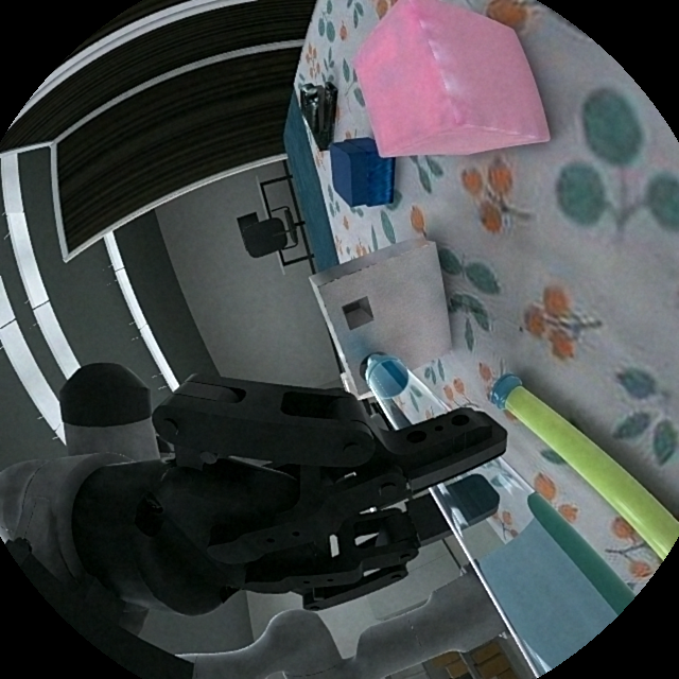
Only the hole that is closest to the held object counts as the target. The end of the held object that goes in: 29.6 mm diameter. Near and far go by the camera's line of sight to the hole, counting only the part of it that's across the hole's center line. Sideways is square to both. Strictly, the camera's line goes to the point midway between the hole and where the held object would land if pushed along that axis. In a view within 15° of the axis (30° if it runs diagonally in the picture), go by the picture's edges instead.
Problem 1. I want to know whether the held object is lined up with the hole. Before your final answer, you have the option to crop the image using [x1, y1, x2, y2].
[320, 310, 460, 450]
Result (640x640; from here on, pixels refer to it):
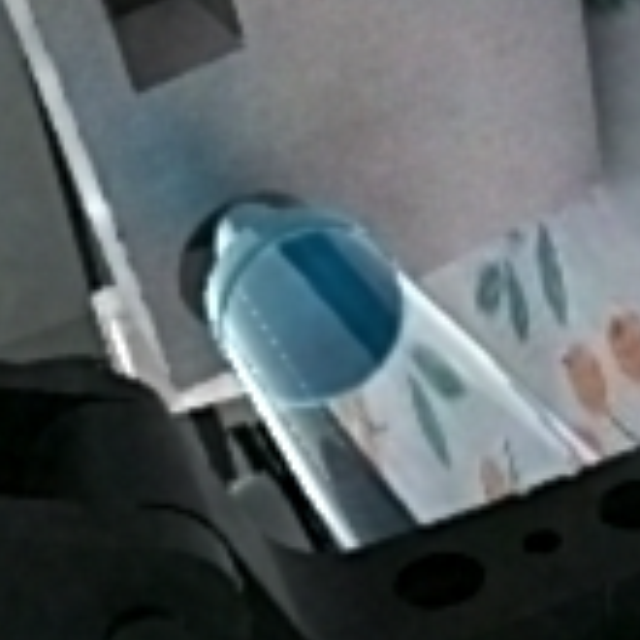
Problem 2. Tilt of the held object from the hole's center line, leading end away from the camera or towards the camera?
away
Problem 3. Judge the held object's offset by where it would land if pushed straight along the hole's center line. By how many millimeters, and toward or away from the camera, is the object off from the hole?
7.9 mm toward the camera.
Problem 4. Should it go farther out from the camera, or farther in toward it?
Farther out from the camera, 7.9 mm.
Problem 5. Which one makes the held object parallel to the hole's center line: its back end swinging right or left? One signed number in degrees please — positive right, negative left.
0
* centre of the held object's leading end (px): (246, 233)
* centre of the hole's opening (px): (252, 262)
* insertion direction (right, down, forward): [-0.27, -0.40, 0.87]
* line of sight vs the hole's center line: 38 degrees
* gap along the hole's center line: 1.8 mm
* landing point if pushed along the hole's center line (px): (243, 229)
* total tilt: 15 degrees
